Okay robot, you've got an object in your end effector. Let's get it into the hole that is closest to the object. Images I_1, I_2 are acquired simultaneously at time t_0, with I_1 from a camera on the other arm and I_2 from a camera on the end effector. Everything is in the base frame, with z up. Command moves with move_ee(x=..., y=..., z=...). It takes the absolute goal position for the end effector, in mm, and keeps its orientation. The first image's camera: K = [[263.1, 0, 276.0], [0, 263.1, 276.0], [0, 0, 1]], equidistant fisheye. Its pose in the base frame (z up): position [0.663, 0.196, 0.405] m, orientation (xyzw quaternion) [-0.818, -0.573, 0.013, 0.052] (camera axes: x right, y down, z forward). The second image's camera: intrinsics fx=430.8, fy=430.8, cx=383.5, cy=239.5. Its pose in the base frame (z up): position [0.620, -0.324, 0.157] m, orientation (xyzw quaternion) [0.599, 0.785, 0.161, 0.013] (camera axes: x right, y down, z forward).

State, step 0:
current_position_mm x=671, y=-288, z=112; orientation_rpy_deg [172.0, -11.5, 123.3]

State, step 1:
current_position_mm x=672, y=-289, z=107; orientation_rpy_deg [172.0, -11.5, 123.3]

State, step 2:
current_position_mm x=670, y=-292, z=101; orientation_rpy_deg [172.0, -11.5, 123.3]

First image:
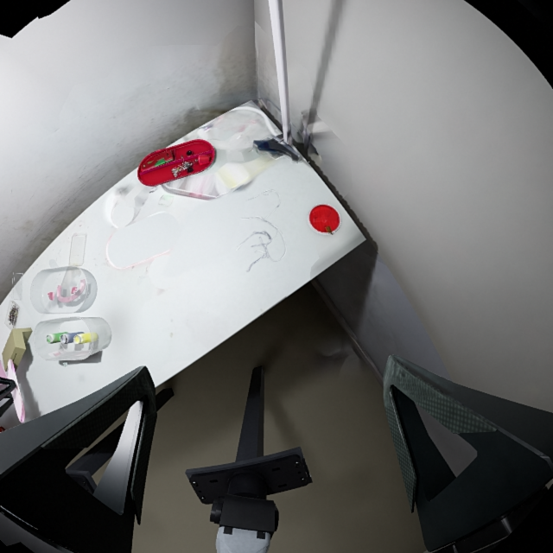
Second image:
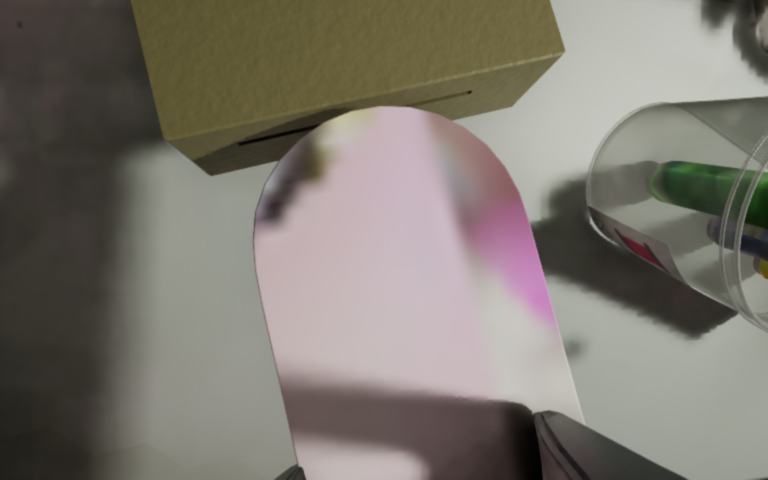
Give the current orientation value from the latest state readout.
[172.0, -11.5, 123.3]
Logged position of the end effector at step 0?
x=671, y=-288, z=112
